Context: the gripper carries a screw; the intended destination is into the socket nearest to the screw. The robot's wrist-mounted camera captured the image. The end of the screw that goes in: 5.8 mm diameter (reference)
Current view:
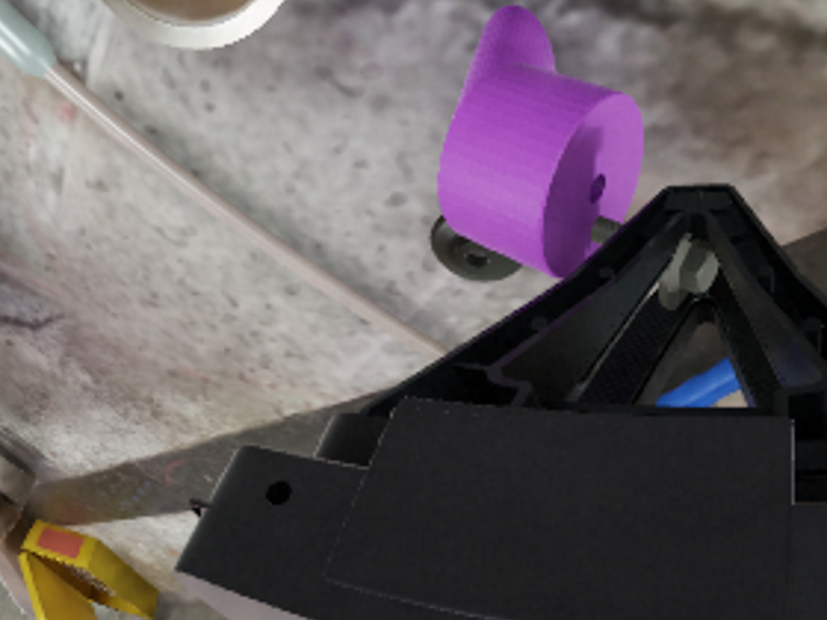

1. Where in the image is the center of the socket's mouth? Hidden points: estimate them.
[597, 188]
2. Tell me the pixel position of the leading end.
[595, 227]
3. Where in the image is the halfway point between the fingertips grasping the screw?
[709, 236]
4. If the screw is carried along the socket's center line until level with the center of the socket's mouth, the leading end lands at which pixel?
[583, 223]
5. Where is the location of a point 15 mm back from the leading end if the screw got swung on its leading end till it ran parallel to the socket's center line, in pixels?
[659, 252]
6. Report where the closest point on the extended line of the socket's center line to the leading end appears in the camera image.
[609, 192]
